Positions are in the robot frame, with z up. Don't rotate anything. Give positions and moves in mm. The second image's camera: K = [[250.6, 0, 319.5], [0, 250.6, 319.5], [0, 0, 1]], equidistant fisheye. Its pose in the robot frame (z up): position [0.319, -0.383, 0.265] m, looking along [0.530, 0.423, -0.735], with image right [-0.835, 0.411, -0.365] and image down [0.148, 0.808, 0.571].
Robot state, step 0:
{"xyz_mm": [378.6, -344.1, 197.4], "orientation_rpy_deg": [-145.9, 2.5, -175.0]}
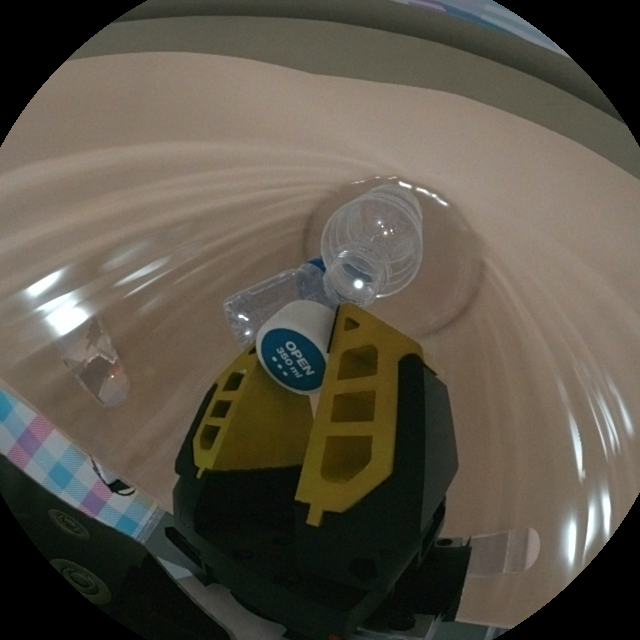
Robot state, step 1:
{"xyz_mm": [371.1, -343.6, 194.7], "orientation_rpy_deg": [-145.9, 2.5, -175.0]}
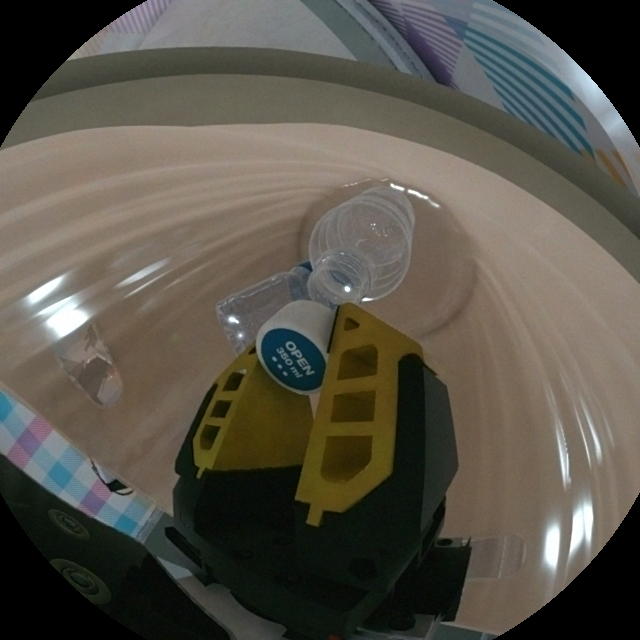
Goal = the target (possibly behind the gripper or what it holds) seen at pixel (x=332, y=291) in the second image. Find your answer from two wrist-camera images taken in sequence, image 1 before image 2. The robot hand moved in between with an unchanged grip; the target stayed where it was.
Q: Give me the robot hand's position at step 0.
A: [378.6, -344.1, 197.4]
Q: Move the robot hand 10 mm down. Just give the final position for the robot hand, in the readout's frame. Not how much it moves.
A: [371.1, -343.6, 184.7]
